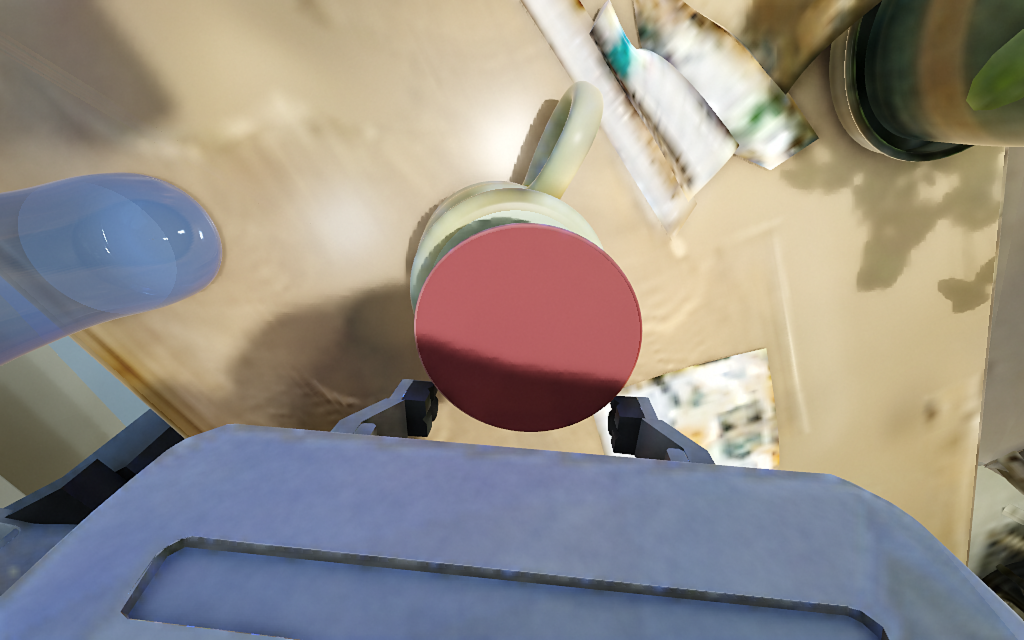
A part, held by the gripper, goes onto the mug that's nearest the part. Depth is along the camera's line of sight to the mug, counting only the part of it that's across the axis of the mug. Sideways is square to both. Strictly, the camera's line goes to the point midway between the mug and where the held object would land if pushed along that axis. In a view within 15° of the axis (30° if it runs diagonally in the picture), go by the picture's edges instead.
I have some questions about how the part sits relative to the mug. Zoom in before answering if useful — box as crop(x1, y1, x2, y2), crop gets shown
crop(350, 160, 770, 580)
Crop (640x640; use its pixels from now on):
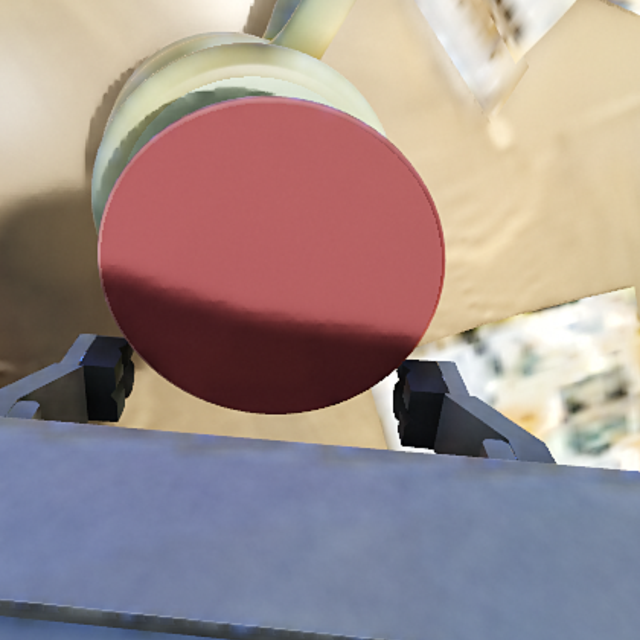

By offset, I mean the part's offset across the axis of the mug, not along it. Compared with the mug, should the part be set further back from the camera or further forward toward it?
Further forward

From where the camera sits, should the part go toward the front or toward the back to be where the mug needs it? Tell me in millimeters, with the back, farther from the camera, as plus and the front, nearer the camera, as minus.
-4.0 mm

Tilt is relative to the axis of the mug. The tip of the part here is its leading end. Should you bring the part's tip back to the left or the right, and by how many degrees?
The left, 11.5°

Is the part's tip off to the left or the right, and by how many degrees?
The right, 11.5°
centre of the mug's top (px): (250, 209)
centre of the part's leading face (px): (267, 268)
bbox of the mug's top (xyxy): [99, 54, 391, 336]
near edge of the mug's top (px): (193, 66)
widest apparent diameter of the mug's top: 296 px
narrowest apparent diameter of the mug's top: 275 px
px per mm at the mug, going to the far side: 2.9
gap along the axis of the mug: 35.6 mm
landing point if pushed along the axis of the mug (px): (249, 222)
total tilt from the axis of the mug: 12.1 degrees
